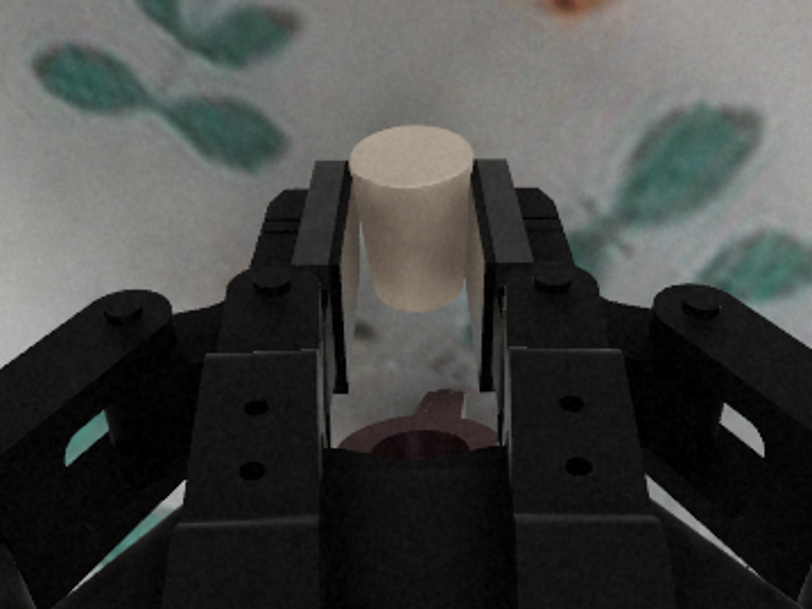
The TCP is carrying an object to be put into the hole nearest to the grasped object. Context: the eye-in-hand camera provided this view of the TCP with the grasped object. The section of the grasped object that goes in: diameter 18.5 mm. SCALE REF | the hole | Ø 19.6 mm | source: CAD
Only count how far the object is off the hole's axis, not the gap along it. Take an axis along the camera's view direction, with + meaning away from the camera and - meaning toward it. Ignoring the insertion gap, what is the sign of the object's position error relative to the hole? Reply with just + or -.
-

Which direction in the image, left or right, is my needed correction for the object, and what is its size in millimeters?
Left, 2 mm

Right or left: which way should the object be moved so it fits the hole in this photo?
left

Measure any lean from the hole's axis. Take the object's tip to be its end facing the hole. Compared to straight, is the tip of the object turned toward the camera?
No

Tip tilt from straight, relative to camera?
20.1° away from the camera.
